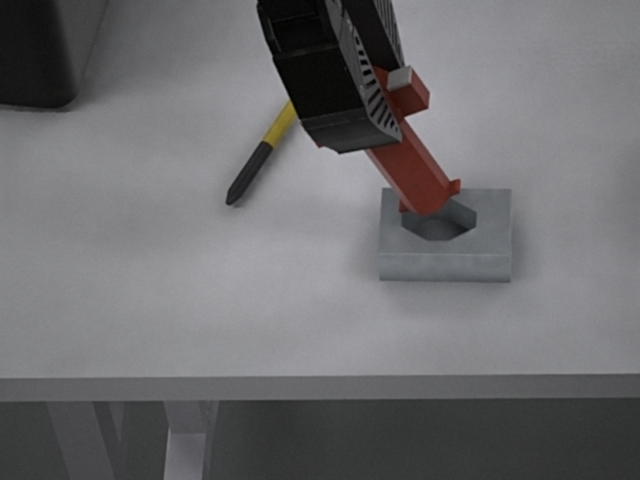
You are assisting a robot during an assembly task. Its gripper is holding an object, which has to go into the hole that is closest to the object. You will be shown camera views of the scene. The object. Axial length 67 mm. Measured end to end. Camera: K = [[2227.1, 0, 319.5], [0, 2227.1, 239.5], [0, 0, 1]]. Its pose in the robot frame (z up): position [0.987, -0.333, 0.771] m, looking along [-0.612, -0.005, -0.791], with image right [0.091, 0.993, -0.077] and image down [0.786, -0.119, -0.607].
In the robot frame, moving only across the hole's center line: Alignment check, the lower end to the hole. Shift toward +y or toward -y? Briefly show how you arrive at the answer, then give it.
Move to the right ≈ 2.4 mm, along [0.08, 1.00, 0.00]
Move away from the viewer ≈ -2.6 mm, along [-1.00, 0.08, 0.00]
y: 2.4 × 1.0 + -2.6 × 0.08 = 2.2 mm
=> +y
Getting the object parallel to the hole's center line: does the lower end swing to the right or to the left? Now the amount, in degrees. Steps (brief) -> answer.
Lower end at (432, 199)
30 mm back along its center line: (397, 152)
If it were straight, that would be at (429, 153)
The difference has a component of 31.6 px to the left
At about 2.41 px/mm, that's 31.6 / 2.41 = 13.1 mm
Its upper end leans asin(13.1 / 30) = 26° that way, so its lower end points to the right
=> 26° left
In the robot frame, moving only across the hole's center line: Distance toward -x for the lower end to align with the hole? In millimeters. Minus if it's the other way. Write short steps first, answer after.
Move to the right ≈ 2.4 mm, along [0.08, 1.00, 0.00]
Move away from the viewer ≈ -2.6 mm, along [-1.00, 0.08, 0.00]
x: 2.4 × 0.08 + -2.6 × -1.0 = 2.8 mm
=> -2.8
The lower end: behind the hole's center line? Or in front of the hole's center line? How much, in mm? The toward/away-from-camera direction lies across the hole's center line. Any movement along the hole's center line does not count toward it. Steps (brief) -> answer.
Lower end at (432, 199), hole at (438, 219)
Gap along the axis ≈ 10.9 mm
Pushed straight in, it lands at (433, 214)
Its miss has a component of 4.8 px away from the viewer
Scale that way ≈ 1.84 px/mm
Offset = 4.8 / 1.84 = 2.6 mm
=> 2.6 mm behind
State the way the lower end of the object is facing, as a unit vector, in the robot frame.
[0.18, 0.42, -0.89]
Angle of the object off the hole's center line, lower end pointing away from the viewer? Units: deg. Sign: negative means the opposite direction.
-9
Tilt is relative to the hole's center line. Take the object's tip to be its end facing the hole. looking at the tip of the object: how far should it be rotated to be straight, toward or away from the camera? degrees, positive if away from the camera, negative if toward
+9°
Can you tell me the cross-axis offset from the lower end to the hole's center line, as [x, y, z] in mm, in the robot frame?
[2.8, 2.1, 0.0]
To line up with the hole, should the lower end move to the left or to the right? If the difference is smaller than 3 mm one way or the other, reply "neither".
neither
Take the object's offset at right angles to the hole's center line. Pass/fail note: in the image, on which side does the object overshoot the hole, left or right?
Left
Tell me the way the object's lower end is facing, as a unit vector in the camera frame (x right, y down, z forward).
[0.51, 0.63, 0.59]
